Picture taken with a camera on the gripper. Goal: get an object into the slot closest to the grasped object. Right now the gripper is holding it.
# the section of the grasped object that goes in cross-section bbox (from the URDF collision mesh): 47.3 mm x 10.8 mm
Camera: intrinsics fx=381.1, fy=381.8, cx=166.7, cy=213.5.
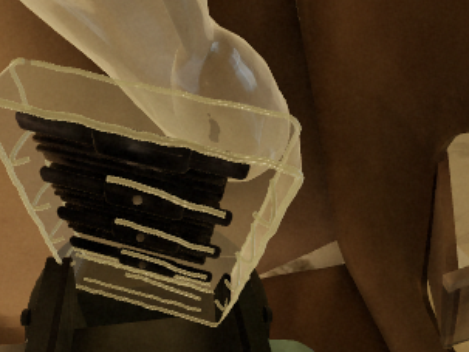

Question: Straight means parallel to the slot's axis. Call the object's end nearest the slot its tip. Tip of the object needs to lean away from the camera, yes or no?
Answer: No
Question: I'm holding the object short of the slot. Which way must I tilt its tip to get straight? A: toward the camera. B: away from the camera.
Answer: A
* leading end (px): x=148, y=291
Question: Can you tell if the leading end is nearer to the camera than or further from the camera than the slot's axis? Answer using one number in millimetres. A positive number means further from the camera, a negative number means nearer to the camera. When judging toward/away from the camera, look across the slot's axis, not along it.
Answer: -0.1
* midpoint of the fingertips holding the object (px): x=146, y=270
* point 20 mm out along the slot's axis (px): x=146, y=269
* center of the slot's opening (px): x=148, y=302
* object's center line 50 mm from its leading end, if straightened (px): x=140, y=174
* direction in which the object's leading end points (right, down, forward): [-0.03, 0.51, 0.86]
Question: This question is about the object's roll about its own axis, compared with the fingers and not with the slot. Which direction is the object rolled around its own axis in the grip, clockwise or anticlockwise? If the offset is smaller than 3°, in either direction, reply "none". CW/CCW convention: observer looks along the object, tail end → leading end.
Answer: clockwise
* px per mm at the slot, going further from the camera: 2.8
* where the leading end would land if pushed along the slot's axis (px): x=149, y=303
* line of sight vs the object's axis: 19°
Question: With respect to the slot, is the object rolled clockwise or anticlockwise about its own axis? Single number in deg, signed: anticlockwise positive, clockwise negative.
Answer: -22
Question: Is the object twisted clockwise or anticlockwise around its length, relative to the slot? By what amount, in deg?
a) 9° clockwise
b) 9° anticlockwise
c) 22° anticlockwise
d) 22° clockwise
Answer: d
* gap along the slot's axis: 7.4 mm
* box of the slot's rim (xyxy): [71, 278, 225, 329]
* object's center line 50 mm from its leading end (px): x=143, y=206
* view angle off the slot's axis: 27°
